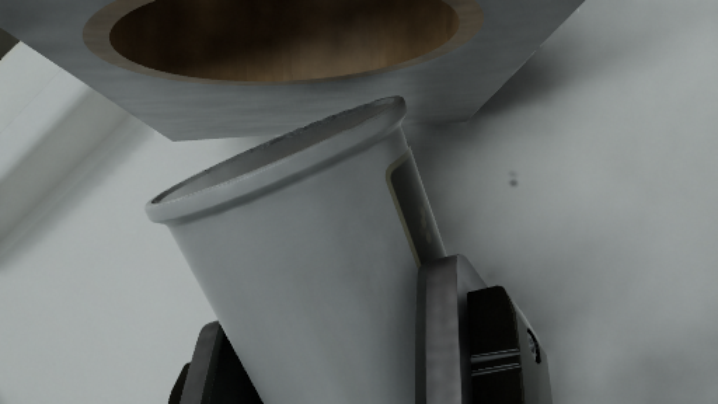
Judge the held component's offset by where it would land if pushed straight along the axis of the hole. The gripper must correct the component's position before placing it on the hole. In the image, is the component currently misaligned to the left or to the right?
To the left

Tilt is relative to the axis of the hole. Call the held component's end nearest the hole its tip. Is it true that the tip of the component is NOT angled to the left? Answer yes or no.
no

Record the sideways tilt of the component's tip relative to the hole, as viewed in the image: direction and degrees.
Left, 20°

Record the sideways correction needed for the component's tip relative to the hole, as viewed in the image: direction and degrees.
Right, 20°

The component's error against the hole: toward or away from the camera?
Away

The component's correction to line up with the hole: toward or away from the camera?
Toward

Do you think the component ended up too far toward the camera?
No

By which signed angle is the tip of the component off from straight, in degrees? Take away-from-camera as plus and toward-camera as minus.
-13°

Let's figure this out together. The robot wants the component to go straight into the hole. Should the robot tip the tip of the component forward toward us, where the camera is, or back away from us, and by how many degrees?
Back away from us, 13 degrees.
